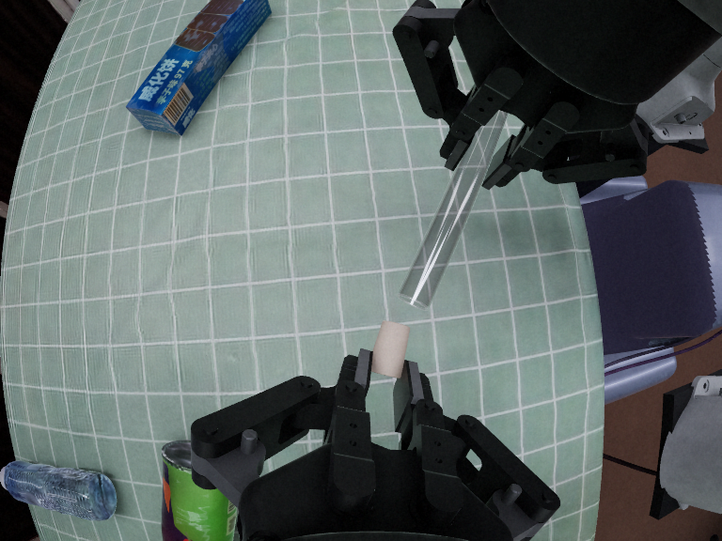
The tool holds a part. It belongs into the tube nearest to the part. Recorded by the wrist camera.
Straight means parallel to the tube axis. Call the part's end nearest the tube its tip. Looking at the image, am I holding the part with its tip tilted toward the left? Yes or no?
Yes
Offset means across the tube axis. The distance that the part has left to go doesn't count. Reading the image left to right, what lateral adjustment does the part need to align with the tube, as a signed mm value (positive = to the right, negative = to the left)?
+2.7 mm
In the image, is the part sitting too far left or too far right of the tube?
Left
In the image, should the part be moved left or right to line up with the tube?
Right
